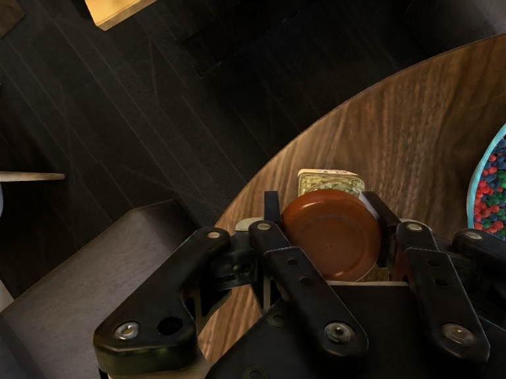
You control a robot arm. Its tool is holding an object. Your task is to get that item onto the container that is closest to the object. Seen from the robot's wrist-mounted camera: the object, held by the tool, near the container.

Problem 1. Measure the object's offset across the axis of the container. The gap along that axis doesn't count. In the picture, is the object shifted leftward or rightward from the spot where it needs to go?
It's shifted leftward.
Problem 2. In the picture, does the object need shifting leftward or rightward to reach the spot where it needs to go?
It needs shifting rightward.
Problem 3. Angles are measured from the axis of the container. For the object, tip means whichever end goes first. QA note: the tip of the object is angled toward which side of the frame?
Left
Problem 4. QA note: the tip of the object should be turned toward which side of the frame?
Right
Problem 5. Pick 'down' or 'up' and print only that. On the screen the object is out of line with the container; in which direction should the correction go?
up
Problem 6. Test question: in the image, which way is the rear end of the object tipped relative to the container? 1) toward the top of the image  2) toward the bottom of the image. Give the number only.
2
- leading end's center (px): (324, 234)
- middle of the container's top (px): (333, 215)
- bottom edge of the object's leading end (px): (321, 276)
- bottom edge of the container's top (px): (332, 248)
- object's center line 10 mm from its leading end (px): (328, 245)
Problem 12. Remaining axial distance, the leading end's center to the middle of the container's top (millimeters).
Unclear when looking along the axis: about 17 to 36 mm. A side view would help.
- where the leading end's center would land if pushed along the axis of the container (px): (320, 222)
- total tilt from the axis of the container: 15 deg
